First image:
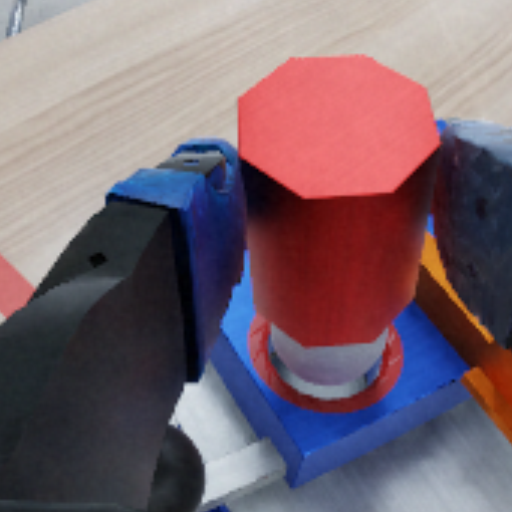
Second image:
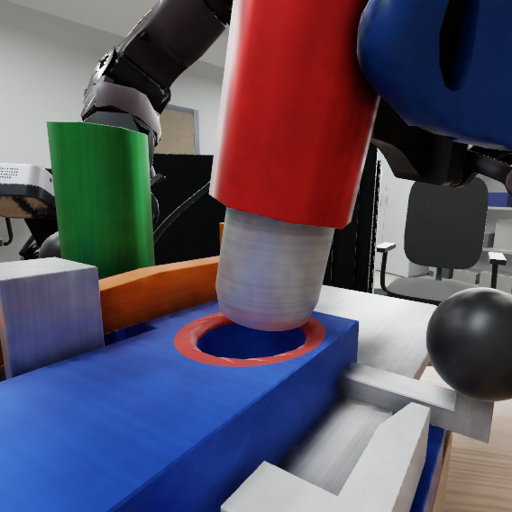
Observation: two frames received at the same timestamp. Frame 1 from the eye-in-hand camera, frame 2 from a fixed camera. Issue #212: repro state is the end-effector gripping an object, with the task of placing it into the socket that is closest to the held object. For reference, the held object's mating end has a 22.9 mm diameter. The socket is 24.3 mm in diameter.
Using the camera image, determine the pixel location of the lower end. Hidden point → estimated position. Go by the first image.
(328, 342)

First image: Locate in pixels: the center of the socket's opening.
(326, 345)

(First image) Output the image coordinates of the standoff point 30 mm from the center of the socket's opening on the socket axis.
(355, 251)

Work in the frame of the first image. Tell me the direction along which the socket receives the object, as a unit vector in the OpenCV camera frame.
[-0.15, 0.77, 0.62]

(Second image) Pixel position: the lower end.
(265, 309)

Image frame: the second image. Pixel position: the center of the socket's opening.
(253, 331)

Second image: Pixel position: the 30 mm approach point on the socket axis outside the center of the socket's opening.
(253, 199)

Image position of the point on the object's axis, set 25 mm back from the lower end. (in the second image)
(285, 203)

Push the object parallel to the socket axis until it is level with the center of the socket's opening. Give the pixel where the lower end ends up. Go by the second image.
(265, 330)

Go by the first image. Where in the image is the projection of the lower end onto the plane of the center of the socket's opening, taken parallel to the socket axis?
(324, 355)

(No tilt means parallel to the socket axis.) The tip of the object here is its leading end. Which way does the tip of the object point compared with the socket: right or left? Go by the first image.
Right

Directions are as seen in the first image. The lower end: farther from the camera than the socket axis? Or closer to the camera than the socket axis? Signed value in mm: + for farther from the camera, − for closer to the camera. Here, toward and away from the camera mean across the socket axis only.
-2.6

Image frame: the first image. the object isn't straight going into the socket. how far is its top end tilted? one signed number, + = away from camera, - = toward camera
-9°

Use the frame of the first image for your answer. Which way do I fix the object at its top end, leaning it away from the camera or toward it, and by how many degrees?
Away from the camera, 9°
